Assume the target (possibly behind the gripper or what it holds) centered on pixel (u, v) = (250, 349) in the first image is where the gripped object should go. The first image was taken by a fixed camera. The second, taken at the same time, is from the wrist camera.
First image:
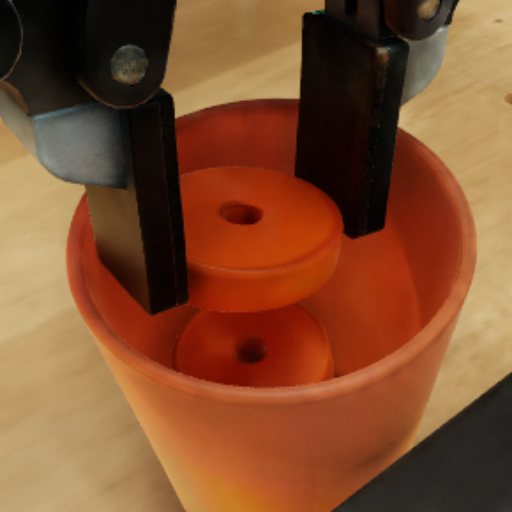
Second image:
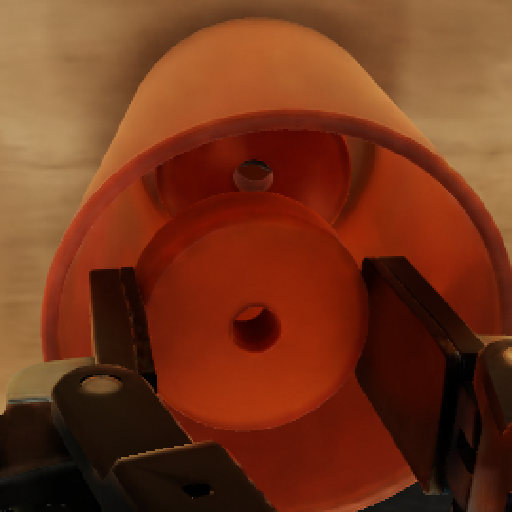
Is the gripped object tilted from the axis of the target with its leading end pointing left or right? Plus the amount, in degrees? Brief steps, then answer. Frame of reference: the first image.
Leading end at (239, 255)
10 mm back along its center line: (239, 210)
If it were straight, that would be at (235, 217)
The difference has a component of 3.8 px right
At about 5.48 px/mm, that's 3.8 / 5.48 = 0.7 mm
Its tail end leans asin(0.7 / 10) = 4° that way, so its leading end points left
=> Left, 4 deg

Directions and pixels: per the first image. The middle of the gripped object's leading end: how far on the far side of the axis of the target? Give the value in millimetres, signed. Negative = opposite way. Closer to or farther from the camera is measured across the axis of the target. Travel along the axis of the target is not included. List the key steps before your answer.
The first image: leading end at (239, 255), target at (250, 349)
The second image: leading end at (242, 300), target at (254, 178)
Let g be the gap along the axis, d the offset away from the first image's camera, and s the offset to the right in the first image
s ≈ -0.6 mm
In the first image it looks 18.1 mm out along the axis: 0.6 g + 0.8 d = 18.1
In the second image it looks 19.3 mm out along the axis: 0.43 g - 0.73 d + 0.53 s = 19.3
Solving: g = 37.0 mm, d = -5.1 mm
=> -5.1

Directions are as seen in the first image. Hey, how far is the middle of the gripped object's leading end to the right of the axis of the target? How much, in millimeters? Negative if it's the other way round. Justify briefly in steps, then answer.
Leading end at (239, 255), target at (250, 349)
Gap along the axis ≈ 37.0 mm
Pushed straight on, it lands at (249, 367)
Its miss has a component of 2.7 px left
Scale that way ≈ 4.34 px/mm
Offset = 2.7 / 4.34 = 0.6 mm
=> -0.6

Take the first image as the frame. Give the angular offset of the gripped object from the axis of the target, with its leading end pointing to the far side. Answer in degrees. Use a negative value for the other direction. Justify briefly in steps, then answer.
If it were straight, the gripped object would be seen about 44° from end-on
It's seen about 56° from end-on
Its tail end leans 56 - 44 = 12° to the far side, so its leading end points to the near side
=> -12

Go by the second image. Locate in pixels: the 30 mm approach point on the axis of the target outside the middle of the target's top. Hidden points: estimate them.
(261, 256)

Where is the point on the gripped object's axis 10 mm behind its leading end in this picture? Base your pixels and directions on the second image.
(255, 326)

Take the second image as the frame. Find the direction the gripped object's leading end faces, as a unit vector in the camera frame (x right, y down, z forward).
[0.00, -0.38, 0.93]

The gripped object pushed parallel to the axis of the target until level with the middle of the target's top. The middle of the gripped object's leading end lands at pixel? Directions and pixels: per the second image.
(237, 198)

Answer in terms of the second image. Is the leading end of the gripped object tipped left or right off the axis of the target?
Left

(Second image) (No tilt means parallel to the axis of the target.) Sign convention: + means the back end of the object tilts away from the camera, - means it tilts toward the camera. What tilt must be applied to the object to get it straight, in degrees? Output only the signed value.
+7

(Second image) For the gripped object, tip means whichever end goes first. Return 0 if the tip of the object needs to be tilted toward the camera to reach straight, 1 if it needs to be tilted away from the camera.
0
